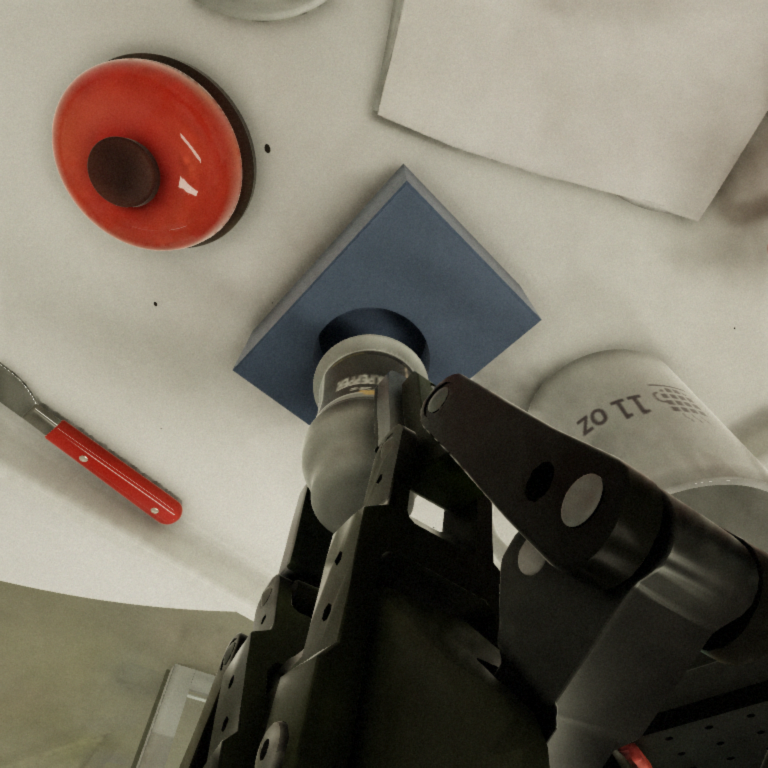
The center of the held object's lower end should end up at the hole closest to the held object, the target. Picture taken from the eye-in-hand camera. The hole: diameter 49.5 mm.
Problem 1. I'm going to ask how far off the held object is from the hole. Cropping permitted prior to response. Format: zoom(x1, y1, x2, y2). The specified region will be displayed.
zoom(170, 180, 560, 570)
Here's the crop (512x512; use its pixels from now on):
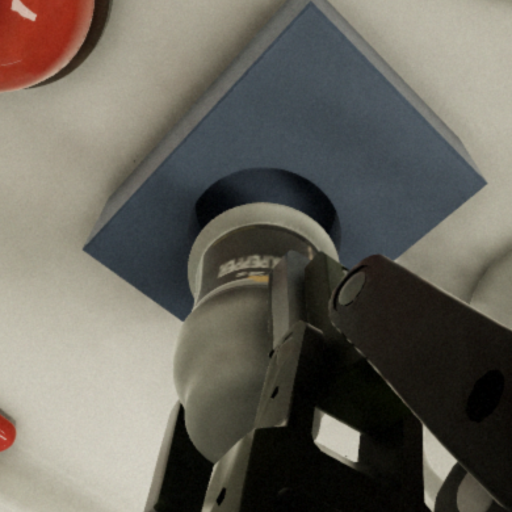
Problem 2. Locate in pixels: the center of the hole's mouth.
(264, 239)
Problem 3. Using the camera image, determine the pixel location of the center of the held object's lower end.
(264, 272)
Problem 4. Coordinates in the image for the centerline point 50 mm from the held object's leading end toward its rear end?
(257, 371)
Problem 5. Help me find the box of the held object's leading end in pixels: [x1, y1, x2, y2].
[188, 201, 339, 335]
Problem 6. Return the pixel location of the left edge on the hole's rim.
(187, 235)
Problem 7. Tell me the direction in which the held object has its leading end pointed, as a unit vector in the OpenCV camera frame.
[0.01, -0.45, 0.89]
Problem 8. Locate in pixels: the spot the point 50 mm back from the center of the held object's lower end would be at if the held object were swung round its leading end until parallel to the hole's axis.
(259, 386)
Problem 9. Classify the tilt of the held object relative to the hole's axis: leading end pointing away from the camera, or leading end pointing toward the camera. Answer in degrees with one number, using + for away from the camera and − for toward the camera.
5.0
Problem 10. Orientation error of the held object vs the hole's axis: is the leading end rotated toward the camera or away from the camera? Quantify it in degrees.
away, 5.0°
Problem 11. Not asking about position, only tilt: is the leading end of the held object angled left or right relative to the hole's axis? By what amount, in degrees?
right, 0.7°
